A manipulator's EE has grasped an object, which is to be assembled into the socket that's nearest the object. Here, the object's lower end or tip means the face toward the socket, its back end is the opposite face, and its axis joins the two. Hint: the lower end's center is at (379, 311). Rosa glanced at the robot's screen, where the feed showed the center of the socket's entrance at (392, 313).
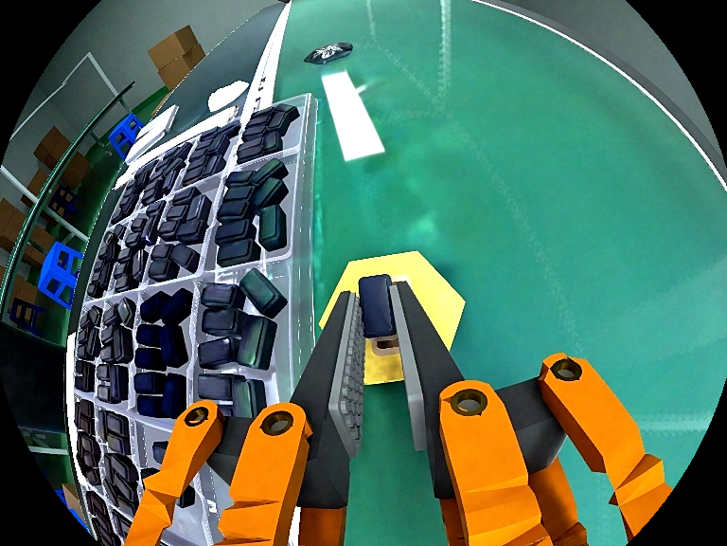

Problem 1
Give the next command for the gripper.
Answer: Move the object 5.3 mm right and 1.8 mm towards the camera. Then push it straight in.
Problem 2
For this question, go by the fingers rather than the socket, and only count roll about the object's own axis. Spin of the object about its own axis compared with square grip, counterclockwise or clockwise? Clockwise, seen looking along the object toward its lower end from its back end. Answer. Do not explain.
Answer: Clockwise
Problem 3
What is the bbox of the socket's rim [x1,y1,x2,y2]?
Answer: [368, 279, 417, 349]
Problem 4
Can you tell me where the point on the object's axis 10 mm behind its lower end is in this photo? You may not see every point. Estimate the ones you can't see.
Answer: (377, 305)
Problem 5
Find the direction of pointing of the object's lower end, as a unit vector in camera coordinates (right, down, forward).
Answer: [0.16, 0.40, 0.90]
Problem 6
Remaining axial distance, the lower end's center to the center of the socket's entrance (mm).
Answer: 1.4 mm
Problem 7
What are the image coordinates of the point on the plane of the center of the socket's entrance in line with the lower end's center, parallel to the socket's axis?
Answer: (379, 312)
